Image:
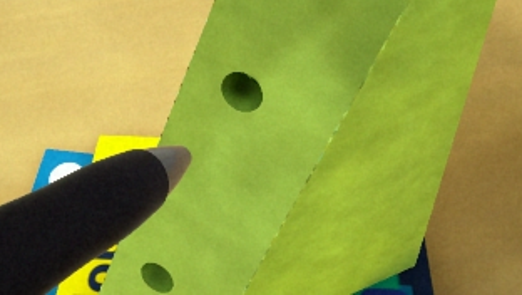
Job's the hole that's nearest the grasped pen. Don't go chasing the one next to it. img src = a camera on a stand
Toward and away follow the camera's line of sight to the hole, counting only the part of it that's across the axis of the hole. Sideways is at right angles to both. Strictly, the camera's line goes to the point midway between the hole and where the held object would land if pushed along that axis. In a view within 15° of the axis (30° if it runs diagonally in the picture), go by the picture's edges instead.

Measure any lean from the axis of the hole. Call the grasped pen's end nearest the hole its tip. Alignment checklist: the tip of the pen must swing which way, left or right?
left

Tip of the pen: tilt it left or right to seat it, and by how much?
Left by 10°

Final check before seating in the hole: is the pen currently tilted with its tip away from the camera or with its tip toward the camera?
It is tilted with its tip 15° away from the camera.

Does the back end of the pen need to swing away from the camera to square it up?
Yes

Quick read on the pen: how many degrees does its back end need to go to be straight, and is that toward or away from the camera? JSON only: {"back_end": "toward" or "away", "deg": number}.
{"back_end": "away", "deg": 15}

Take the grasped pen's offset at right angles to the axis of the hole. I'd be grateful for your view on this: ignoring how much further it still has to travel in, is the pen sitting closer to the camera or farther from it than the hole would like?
closer

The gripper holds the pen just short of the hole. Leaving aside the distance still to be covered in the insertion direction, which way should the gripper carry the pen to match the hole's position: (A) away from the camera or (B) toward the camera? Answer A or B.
A
